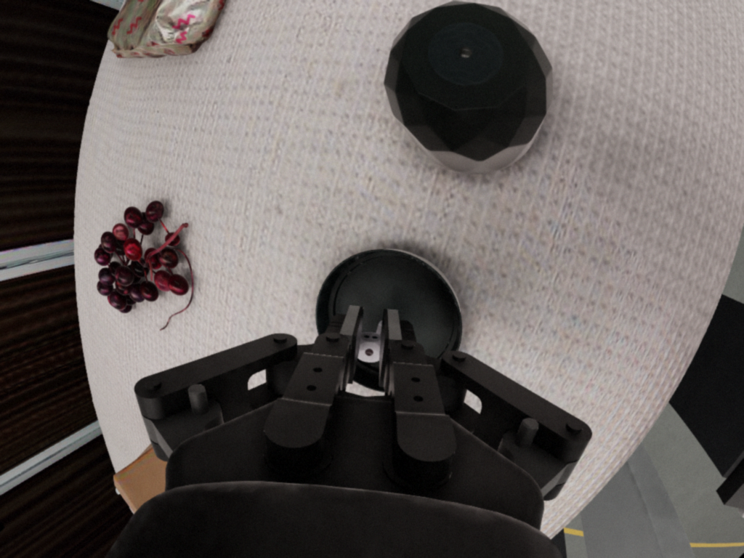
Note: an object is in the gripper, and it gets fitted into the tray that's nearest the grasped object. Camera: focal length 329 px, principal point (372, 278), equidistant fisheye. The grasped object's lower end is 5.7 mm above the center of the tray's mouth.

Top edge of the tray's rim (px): (384, 251)

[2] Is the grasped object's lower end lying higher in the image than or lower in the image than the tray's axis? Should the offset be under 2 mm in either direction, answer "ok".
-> Lower

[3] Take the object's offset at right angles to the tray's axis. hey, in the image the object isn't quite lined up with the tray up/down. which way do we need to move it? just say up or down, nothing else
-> up
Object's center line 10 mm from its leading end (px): (369, 351)
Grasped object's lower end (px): (370, 341)

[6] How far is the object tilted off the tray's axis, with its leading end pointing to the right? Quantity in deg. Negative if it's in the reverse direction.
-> -16

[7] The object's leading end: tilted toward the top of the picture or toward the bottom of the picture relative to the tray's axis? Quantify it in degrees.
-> Up, 4°
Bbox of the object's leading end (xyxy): [358, 330, 382, 352]
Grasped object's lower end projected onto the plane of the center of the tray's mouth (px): (373, 337)
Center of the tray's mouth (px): (384, 326)
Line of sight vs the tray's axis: 26°
